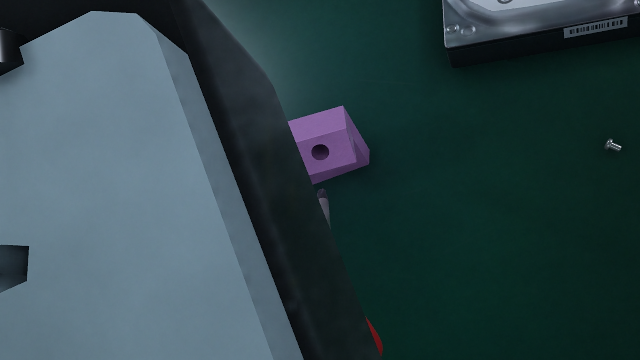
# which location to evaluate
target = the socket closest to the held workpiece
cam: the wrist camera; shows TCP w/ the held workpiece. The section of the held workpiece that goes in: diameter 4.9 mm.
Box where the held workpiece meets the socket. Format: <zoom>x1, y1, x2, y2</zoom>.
<zoom>250, 120, 370, 240</zoom>
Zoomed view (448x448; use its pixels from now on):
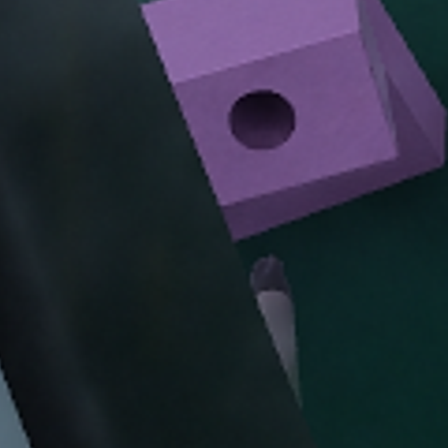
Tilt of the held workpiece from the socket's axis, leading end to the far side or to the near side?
far side
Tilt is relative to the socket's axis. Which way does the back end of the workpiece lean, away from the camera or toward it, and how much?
Toward the camera, 6 degrees.
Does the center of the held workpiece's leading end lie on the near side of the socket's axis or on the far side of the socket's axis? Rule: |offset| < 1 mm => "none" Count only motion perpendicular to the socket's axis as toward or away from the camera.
far side
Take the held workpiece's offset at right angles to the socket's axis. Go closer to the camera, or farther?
Closer.
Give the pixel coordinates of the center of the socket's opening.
[262, 120]
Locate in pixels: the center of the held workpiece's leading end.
[268, 260]
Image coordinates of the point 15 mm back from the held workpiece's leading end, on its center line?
[270, 313]
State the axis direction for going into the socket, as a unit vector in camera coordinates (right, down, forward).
[-0.02, -0.47, 0.88]
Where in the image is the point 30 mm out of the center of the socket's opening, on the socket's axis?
[269, 235]
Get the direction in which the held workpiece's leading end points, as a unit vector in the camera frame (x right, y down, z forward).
[-0.01, -0.38, 0.93]
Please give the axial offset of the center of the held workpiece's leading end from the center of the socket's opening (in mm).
21.9 mm
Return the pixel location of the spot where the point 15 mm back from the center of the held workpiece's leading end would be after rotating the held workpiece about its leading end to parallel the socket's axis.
[272, 325]
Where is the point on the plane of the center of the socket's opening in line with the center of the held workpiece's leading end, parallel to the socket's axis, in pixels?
[263, 176]
